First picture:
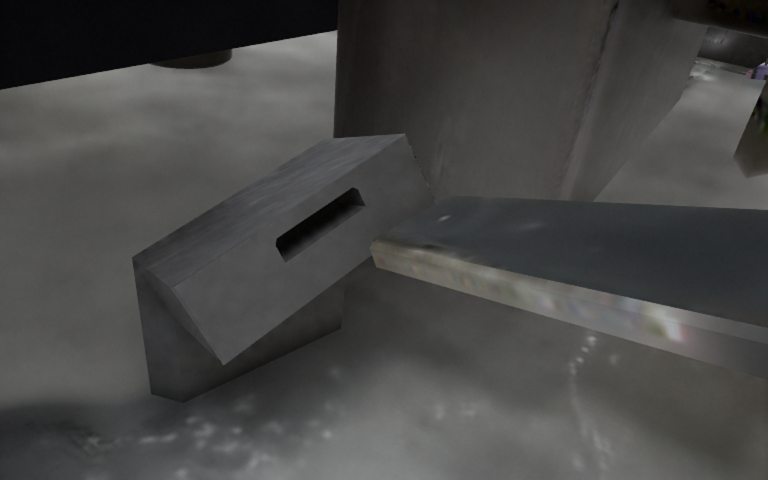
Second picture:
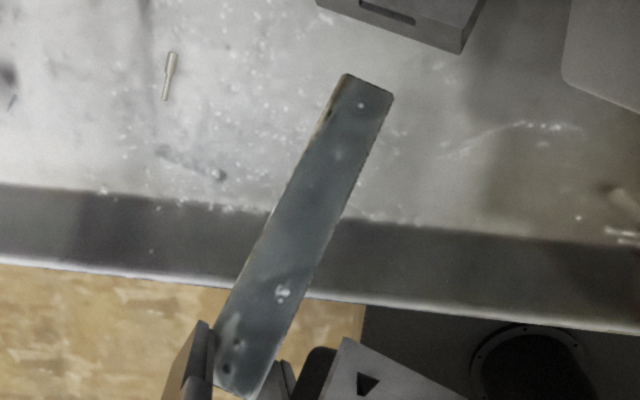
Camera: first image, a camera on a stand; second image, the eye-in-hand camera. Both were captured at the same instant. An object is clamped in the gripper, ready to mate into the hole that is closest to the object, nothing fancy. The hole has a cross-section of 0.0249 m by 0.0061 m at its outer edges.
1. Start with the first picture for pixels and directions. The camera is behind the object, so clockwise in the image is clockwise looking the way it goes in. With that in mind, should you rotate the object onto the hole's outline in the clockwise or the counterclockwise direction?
Rotate it in the counterclockwise direction.
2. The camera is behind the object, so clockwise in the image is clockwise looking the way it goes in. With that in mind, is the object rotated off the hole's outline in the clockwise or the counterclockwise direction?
It's rotated off in the clockwise direction.
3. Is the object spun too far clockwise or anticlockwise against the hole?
clockwise
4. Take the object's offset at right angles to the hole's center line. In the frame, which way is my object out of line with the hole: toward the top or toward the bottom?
top
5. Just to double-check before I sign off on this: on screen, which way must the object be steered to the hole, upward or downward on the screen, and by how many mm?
Downward, 2.4 mm
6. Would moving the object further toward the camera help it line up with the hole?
Yes
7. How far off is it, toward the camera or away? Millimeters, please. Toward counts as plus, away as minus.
-5.7 mm
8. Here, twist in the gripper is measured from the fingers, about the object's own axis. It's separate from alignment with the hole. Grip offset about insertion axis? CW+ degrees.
-24°
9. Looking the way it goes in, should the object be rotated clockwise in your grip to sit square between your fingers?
Yes
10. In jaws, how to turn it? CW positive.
+24°
